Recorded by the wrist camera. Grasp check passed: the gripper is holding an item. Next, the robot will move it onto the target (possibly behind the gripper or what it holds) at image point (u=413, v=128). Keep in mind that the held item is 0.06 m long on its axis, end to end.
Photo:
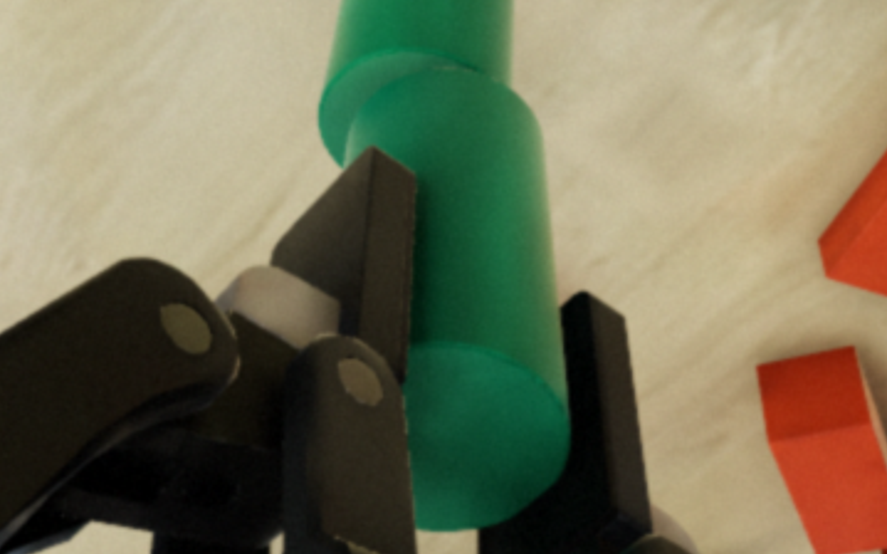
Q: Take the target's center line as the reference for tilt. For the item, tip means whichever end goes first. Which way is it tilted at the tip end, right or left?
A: left
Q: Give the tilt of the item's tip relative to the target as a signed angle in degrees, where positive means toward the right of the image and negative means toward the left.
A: -2°
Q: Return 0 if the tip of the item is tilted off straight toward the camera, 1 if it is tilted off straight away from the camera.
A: 1
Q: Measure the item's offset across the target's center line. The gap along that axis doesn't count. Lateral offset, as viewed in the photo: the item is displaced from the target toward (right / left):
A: Right
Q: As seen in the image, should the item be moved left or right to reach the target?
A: Left
